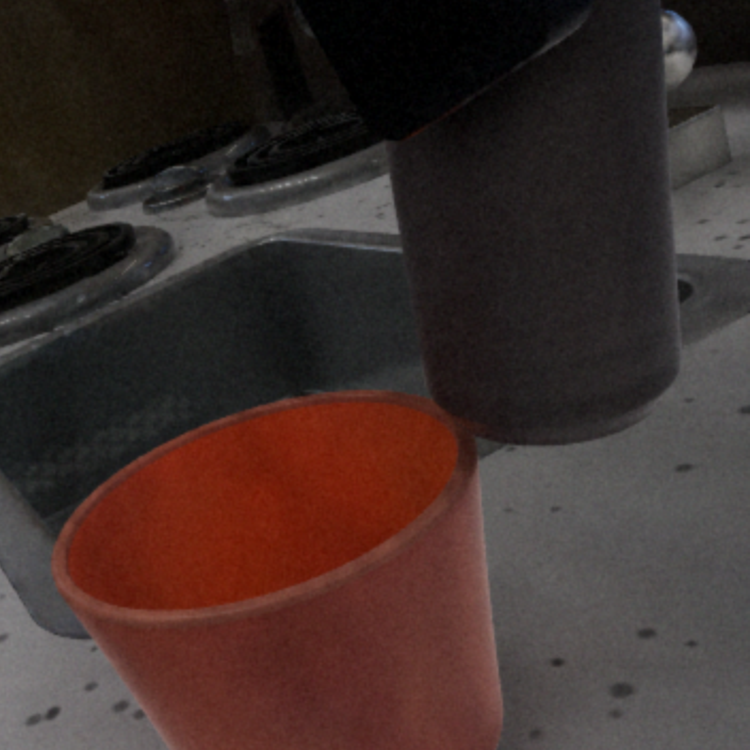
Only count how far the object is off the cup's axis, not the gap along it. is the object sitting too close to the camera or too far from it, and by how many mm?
too close to the camera, 4.4 mm
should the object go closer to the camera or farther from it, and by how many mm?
farther from the camera, 4.4 mm
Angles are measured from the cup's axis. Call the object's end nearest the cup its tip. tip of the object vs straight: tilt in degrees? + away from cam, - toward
+6°
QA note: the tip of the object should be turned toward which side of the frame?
Right
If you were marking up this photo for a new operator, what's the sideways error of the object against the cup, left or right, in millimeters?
Right, 38.4 mm
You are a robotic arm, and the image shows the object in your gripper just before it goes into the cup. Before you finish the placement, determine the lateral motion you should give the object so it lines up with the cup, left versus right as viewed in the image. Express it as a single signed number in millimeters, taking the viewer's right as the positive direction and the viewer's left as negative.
-38.4 mm
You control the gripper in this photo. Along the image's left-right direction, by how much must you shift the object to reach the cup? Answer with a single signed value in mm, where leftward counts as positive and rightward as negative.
+38.4 mm
